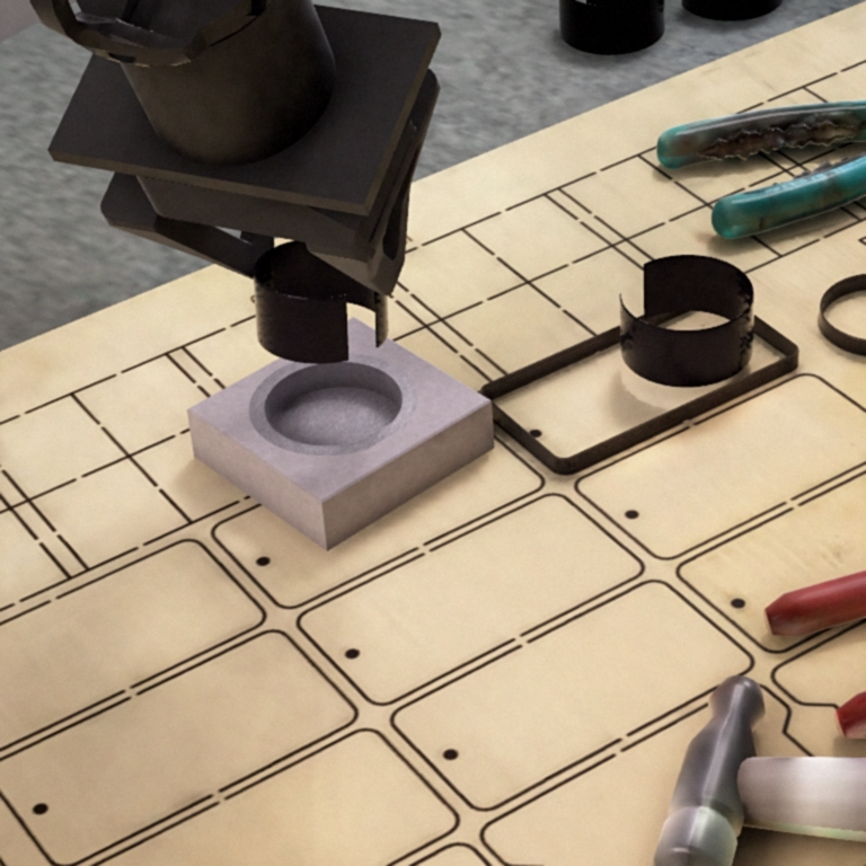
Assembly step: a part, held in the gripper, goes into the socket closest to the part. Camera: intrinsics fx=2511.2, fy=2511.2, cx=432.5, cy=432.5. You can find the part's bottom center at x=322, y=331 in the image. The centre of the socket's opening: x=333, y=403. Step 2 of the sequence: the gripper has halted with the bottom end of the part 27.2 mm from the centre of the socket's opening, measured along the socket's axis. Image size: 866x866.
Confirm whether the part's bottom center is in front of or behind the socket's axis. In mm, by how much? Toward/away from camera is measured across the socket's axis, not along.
3.6 mm behind
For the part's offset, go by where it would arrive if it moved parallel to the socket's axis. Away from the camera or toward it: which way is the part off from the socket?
away
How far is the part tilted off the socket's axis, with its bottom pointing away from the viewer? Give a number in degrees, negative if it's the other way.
-6
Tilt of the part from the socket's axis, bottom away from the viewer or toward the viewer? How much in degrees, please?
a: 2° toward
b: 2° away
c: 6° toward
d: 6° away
c
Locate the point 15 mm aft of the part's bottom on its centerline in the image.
x=320, y=291
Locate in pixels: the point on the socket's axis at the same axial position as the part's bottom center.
x=326, y=337
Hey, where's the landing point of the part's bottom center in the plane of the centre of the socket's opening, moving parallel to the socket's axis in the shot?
x=329, y=396
